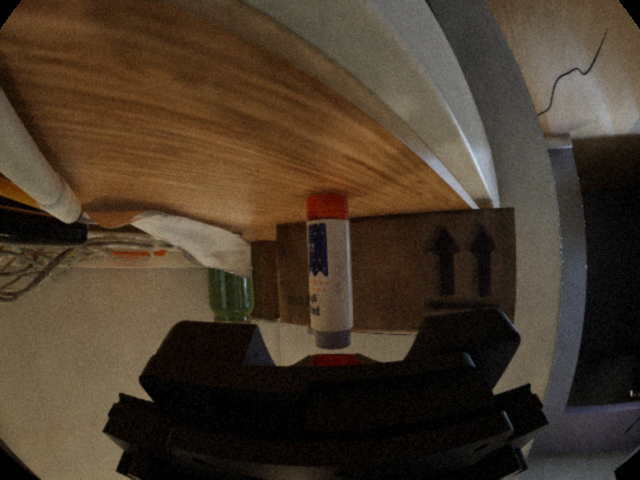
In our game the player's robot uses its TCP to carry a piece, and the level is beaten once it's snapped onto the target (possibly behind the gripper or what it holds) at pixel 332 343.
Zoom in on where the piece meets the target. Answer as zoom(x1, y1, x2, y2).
zoom(280, 310, 380, 410)
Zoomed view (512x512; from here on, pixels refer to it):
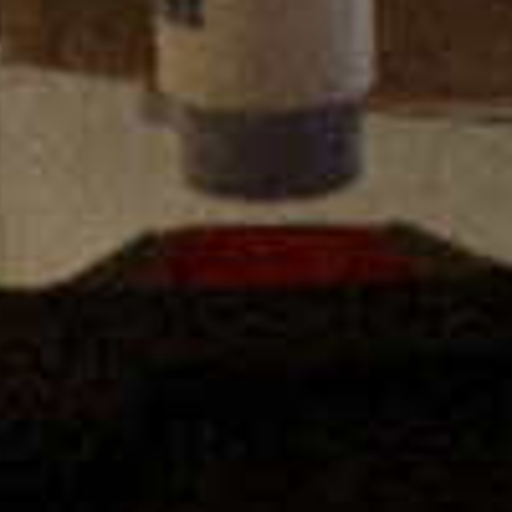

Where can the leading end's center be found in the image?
(274, 227)

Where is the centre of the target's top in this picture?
(270, 172)

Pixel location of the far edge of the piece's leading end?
(274, 224)

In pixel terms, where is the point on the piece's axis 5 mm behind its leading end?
(275, 267)

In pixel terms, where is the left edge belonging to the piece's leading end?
(163, 228)

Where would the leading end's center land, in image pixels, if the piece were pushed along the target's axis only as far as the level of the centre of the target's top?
(274, 172)

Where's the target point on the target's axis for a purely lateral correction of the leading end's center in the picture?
(270, 228)

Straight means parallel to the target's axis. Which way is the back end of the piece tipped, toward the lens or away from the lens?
Toward the lens

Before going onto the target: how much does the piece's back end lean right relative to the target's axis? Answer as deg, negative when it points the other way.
0

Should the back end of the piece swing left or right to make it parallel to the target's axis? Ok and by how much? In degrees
0°
